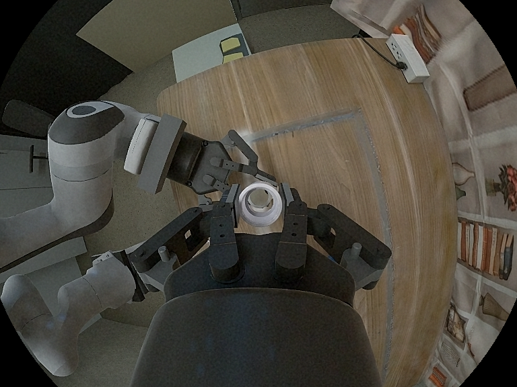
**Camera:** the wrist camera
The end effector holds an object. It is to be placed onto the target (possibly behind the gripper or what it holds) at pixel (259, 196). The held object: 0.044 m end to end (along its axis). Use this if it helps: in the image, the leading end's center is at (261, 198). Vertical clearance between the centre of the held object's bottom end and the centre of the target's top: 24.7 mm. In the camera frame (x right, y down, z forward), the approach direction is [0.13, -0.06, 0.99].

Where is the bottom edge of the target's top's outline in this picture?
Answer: (259, 208)
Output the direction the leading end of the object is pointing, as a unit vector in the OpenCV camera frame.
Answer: [0.04, -0.10, 0.99]
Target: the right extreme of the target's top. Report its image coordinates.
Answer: (271, 196)
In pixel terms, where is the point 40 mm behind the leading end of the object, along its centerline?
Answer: (260, 204)
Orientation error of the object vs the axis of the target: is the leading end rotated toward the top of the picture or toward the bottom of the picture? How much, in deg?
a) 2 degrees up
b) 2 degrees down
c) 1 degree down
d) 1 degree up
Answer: a
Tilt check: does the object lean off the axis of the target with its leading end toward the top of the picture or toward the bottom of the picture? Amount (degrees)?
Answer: Up, 2 degrees
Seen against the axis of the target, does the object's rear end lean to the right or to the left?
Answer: Right
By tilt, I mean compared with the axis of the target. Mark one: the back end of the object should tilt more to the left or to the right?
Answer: left
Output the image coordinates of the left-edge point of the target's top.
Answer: (247, 196)
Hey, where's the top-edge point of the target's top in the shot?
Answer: (259, 184)
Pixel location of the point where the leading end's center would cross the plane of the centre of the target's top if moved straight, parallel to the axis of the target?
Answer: (263, 196)
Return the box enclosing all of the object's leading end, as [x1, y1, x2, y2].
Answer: [243, 181, 278, 215]
